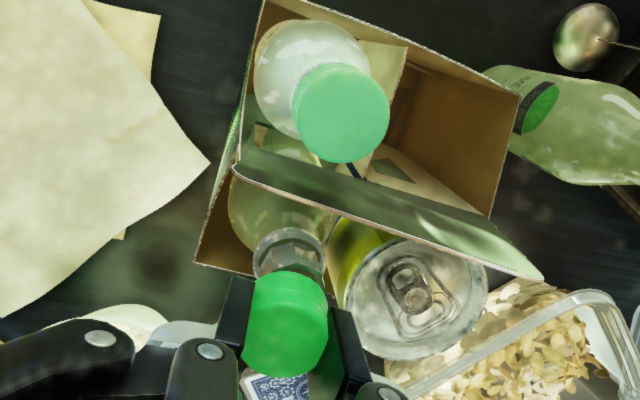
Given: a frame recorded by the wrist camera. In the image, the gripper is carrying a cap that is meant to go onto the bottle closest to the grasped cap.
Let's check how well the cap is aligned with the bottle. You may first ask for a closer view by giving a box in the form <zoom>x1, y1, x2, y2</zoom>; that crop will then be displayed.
<zoom>200, 220, 360, 380</zoom>
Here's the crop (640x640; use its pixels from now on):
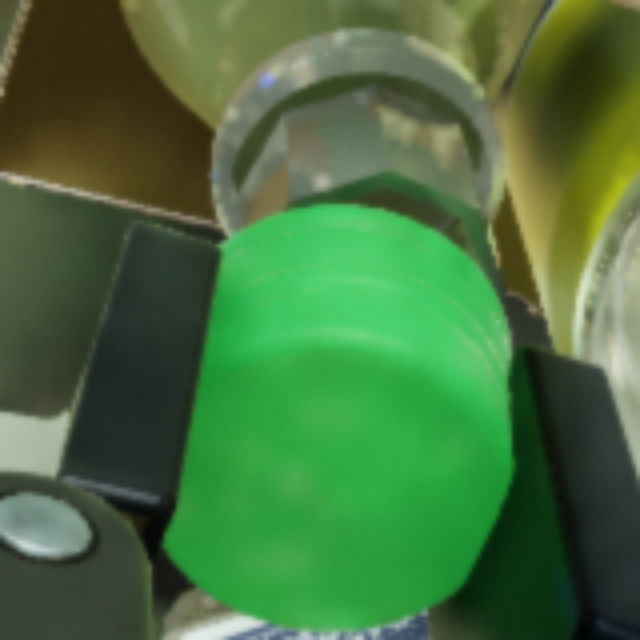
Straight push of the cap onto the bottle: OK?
No. Swing the cap's rear end 6° to the right, pivoting on its leading end. Move the cap 3.1 mm to the right and 2.2 mm toward the viewer. Then slide it straight on.
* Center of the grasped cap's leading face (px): (341,339)
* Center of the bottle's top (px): (375,286)
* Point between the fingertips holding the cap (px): (323,424)
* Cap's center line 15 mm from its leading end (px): (330,465)
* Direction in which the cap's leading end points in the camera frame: [-0.02, -0.37, 0.93]
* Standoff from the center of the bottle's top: 3.2 mm
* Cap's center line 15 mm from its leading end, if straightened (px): (354,465)
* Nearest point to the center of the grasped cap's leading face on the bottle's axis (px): (379,309)
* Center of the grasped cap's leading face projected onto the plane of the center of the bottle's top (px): (338,315)
